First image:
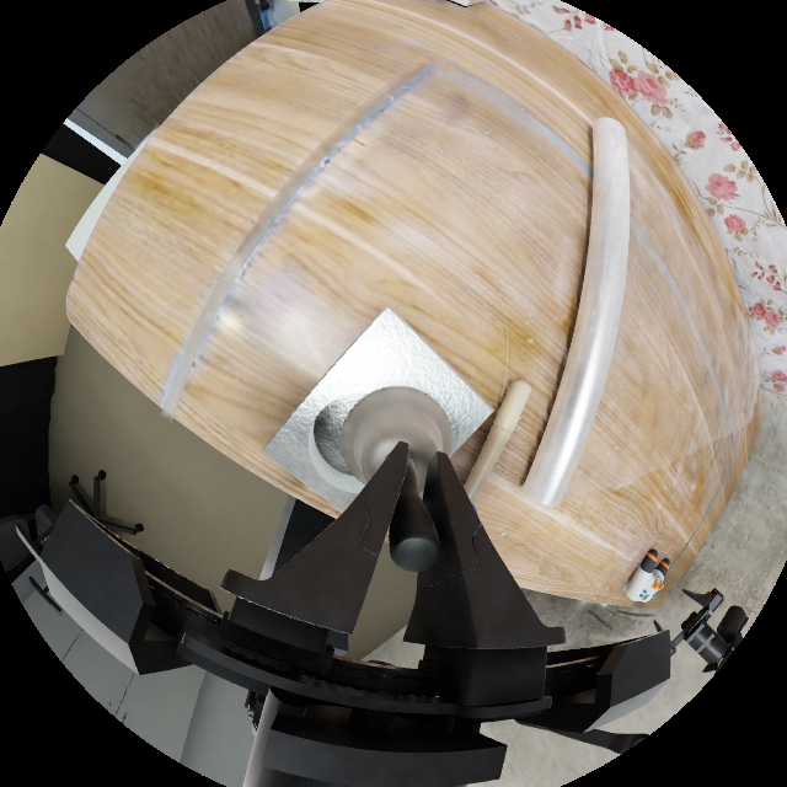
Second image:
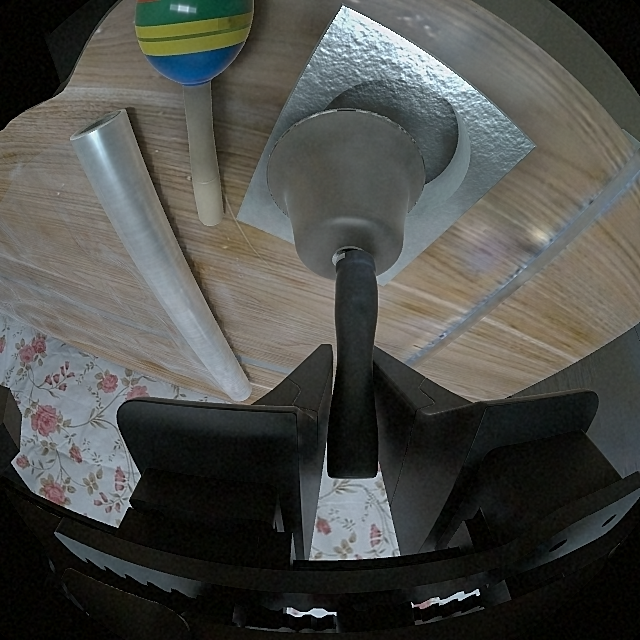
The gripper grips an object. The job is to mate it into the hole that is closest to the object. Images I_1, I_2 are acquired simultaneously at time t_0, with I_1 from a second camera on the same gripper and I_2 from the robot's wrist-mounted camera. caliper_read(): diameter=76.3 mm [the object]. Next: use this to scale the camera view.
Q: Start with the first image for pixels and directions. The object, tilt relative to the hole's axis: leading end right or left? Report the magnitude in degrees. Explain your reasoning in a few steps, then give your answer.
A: Leading end at [397, 442]
50 mm back along its center line: [401, 466]
If it were straight, that would be at [409, 476]
The difference has a component of 6.4 px left
At about 1.95 px/mm, that's 6.4 / 1.95 = 3.3 mm
Its back end leans asin(3.3 / 50) = 4° that way, so its leading end points right
Answer: 4° right

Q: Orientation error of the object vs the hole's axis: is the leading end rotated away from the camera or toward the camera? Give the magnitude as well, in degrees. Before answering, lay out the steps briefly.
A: If it were straight, the object would be seen about 22° from end-on
It's seen about 14° from end-on
Its back end leans 22 - 14 = 8° toward the camera, so its leading end points away from the camera
Answer: 8° away

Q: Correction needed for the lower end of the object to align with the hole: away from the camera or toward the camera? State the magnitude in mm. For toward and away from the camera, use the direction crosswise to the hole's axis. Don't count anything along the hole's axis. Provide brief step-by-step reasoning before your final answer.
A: The first image: leading end at [397, 442], hole at [362, 446]
The second image: leading end at [346, 179], hole at [391, 155]
Let g be the gap along the axis, d the offset away from the first image's camera, and s the offset to the right in the first image
s ≈ 23.8 mm
In the first image it looks -2.0 mm out along the axis: 0.38 g + 0.92 d - 0.14 s = -2.0
In the second image it looks 10.2 mm out along the axis: 0.42 g - 0.88 d + 0.21 s = 10.2
Solving: g = 8.3 mm, d = -2.0 mm
Answer: 2.0 mm away

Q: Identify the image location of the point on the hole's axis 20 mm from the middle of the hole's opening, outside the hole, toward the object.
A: [363, 458]

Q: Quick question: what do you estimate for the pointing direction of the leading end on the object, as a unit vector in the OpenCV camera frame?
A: [-0.03, -0.08, 1.00]

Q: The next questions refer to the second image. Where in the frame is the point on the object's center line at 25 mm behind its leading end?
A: [348, 213]

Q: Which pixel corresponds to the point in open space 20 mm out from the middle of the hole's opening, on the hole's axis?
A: [393, 174]

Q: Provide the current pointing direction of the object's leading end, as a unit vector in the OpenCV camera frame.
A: [0.03, -0.88, 0.48]

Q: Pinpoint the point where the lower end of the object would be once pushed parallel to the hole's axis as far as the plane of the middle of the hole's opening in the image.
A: [347, 171]

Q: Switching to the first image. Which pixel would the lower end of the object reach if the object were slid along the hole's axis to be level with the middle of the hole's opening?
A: [395, 437]

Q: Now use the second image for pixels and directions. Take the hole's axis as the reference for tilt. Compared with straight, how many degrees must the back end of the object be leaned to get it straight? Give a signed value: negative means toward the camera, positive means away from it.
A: -6°

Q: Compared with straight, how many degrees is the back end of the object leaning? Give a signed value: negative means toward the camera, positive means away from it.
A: +6°
